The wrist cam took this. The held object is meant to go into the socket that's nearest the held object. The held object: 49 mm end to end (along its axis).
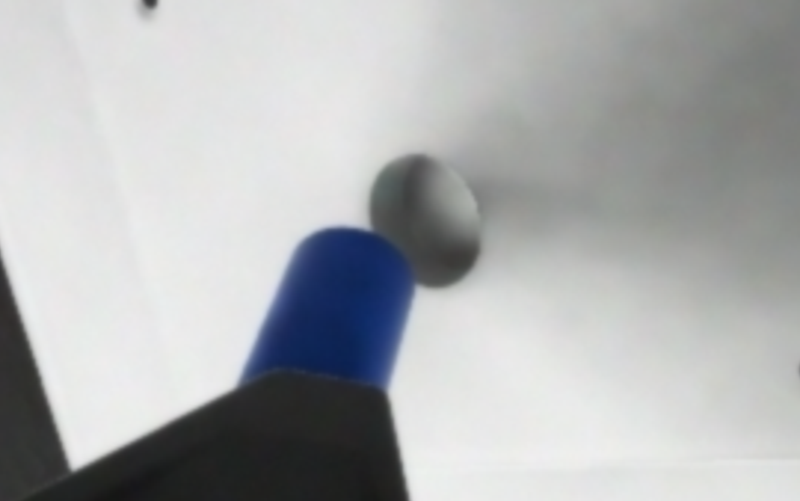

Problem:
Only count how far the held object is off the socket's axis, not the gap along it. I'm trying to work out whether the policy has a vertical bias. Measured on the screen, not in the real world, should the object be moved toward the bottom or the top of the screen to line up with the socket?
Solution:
Top

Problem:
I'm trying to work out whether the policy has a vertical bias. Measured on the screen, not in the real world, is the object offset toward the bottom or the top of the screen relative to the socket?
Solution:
Bottom

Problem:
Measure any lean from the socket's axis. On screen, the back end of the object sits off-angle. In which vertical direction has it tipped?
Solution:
Down

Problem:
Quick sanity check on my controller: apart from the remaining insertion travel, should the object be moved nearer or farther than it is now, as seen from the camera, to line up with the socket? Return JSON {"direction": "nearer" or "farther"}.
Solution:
{"direction": "nearer"}

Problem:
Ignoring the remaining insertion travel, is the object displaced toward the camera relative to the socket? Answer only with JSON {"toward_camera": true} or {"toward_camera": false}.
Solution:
{"toward_camera": false}

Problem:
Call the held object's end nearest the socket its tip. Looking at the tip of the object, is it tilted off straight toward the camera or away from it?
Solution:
Away

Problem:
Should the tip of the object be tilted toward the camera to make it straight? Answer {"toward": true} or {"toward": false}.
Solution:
{"toward": true}

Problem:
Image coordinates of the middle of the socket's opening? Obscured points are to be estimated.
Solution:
(422, 221)

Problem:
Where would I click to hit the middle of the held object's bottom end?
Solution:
(351, 278)

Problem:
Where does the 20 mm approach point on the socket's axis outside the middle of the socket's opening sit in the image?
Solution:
(318, 267)

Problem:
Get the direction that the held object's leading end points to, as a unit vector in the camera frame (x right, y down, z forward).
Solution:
[0.18, -0.55, 0.82]

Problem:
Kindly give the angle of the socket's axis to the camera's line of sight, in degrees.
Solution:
39.8 degrees

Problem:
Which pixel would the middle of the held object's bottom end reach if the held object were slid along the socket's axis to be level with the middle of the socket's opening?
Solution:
(397, 257)
